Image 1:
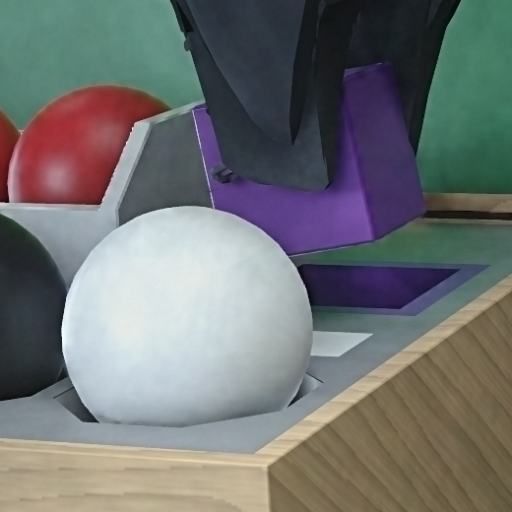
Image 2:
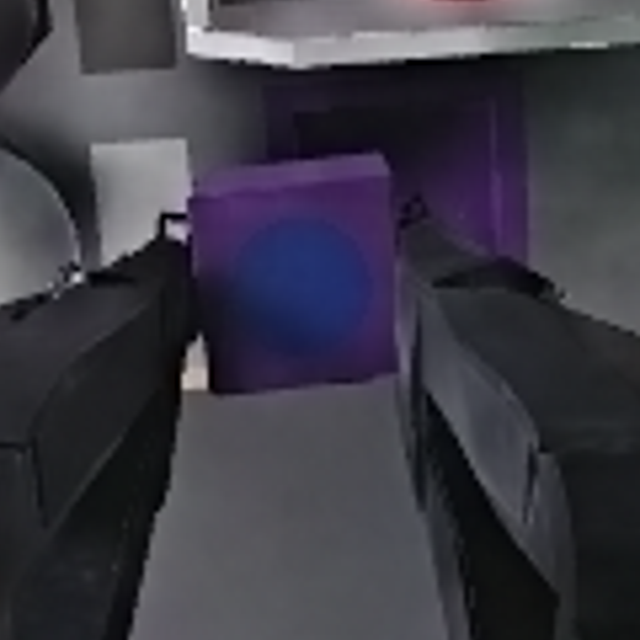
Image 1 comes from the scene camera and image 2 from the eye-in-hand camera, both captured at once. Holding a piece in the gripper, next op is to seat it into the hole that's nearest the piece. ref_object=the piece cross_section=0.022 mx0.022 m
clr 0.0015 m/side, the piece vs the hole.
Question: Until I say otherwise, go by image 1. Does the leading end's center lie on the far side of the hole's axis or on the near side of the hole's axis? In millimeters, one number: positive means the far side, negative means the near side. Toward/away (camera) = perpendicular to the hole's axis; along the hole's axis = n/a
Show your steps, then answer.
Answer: Image 1: leading end at (328, 240), hole at (349, 285)
Image 2: leading end at (301, 251), hole at (398, 201)
Let g be the gap along the axis, d the offset away from image 1's camera, and s the offset to the right in image 1
s ≈ -2.5 mm
In image 1 it looks 6.3 mm out along the axis: 0.98 g + 0.22 d = 6.3
In image 2 it looks -12.5 mm across the axis (right is positive): 0.96 d + 0.29 s = -12.5
Solving: g = 9.2 mm, d = -12.3 mm
So: -12.3
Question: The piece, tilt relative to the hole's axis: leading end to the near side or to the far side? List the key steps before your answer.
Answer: Leading end at (328, 240)
10 mm back along its center line: (313, 168)
If it were straight, that would be at (324, 168)
The difference has a component of 1.0 px to the far side
At about 1.24 px/mm, that's 1.0 / 1.24 = 0.8 mm
Its back end leans asin(0.8 / 10) = 5° that way, so its leading end points to the near side
So: near side
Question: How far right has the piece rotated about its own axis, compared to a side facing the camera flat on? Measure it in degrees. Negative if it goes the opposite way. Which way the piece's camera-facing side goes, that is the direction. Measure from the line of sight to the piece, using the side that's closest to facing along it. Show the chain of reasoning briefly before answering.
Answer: Across its leading end, its midline runs from (255, 252) to (403, 227)
Square to the camera, that would run from (249, 257) to (407, 223)
So it's rolled about 22° left
So: -22
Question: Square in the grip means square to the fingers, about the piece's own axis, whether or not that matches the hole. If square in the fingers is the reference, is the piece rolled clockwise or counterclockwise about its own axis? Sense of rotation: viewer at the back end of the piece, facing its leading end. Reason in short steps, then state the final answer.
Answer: Across its leading end, its midline runs from (255, 252) to (403, 227)
Square in the fingers, that would run from (260, 250) to (399, 229)
So it's rolled about 7° counterclockwise
So: counterclockwise
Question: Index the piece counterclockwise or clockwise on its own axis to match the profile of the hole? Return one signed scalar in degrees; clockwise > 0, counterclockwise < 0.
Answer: 3
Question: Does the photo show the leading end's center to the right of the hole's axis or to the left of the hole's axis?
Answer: left
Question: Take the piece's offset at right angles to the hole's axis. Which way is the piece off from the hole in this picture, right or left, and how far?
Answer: Left, 2.5 mm
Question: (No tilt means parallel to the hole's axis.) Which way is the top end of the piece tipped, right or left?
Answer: It's tipped left.
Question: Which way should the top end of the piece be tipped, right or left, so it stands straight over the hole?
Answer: It should be tipped right.
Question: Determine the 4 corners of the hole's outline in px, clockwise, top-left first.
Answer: (231, 302), (305, 263), (462, 269), (397, 309)
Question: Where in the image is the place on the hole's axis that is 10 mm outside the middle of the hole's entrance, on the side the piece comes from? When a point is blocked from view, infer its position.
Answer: (345, 216)
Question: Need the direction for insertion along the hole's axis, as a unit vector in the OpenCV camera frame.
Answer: [0.05, 0.99, 0.16]
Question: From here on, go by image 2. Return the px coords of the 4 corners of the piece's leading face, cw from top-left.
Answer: (200, 171), (383, 151), (402, 331), (221, 350)
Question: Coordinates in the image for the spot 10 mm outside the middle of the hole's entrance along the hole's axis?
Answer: (403, 228)
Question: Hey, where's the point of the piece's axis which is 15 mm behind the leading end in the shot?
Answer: (300, 275)
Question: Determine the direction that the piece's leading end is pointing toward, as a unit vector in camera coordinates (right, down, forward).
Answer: [0.03, -0.11, 0.99]
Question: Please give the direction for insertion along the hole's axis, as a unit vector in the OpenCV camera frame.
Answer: [0.03, -0.28, 0.96]
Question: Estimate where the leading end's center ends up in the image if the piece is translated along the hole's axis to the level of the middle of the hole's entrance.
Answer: (302, 226)
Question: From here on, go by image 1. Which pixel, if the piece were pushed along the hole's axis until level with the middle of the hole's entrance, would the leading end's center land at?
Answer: (332, 306)
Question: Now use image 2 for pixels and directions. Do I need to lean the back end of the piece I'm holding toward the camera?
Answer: No.
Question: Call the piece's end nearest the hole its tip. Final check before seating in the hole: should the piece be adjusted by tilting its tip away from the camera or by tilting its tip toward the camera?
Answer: It should be adjusted by tilting its tip 10° toward the camera.
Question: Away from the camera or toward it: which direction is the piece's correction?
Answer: Toward the camera.
